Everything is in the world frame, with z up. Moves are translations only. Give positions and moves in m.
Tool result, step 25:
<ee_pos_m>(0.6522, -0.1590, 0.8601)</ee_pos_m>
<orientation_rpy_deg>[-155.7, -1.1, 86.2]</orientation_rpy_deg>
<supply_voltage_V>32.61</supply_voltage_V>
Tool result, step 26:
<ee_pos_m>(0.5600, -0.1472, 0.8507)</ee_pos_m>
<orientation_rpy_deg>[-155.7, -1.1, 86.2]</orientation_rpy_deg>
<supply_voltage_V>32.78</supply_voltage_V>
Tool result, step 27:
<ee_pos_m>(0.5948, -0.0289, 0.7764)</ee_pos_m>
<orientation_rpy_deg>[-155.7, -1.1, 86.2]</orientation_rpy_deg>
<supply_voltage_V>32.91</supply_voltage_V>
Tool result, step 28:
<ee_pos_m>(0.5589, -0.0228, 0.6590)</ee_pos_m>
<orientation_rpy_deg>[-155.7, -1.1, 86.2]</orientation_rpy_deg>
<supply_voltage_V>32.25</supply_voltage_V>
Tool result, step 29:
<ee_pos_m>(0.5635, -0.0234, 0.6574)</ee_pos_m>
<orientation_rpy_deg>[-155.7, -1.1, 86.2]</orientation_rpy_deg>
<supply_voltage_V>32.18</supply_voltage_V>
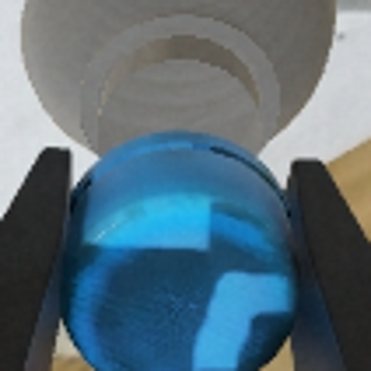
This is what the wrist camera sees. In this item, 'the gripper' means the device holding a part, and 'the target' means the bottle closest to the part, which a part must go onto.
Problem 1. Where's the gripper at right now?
(0.5635, -0.0234, 0.6574)

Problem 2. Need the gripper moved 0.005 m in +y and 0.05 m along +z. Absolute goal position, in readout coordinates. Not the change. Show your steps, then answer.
Now at (0.5635, -0.0234, 0.6574)
Move by (0.0000, 0.0050, 0.0500)
x: 0.5635 + 0.0000 = 0.5635
y: -0.0234 + 0.0050 = -0.0184
z: 0.6574 + 0.0500 = 0.7074
So: (0.5635, -0.0184, 0.7074)
